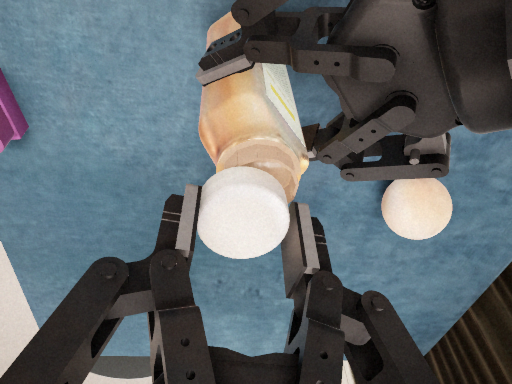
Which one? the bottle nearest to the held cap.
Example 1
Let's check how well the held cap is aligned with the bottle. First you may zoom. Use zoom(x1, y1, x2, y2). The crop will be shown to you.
zoom(140, 120, 350, 330)
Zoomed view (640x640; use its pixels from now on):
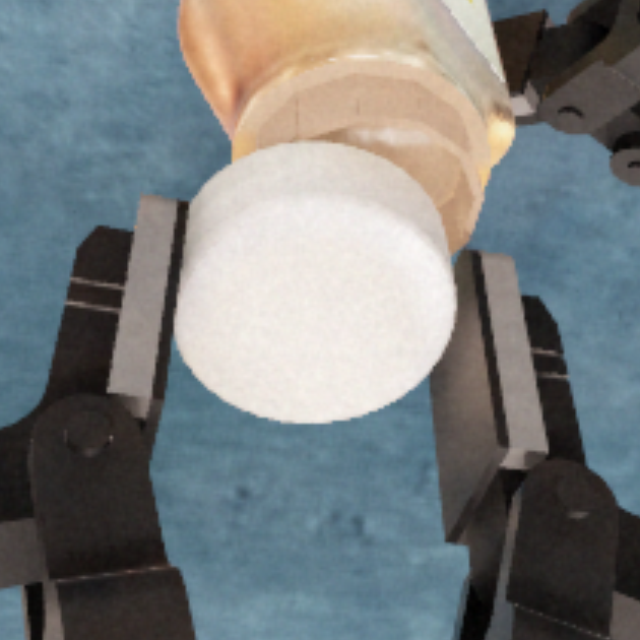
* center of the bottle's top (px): (366, 209)
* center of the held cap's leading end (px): (311, 256)
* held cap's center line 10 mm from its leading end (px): (313, 297)
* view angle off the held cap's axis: 36.2 degrees
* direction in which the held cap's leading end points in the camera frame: [-0.07, -0.56, 0.82]
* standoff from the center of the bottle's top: 5 mm
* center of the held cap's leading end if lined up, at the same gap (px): (368, 231)
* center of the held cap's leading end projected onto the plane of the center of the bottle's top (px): (310, 234)
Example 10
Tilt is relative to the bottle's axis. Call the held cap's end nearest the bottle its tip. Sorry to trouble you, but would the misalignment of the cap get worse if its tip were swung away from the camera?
Yes
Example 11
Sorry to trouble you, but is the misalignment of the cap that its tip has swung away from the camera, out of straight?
Yes
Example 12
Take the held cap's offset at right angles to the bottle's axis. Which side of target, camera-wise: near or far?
Far.
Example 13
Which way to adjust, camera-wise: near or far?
Near.
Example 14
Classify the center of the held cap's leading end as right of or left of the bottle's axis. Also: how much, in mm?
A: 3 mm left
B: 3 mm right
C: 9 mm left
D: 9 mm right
C
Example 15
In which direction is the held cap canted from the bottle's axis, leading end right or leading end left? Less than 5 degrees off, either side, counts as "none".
none
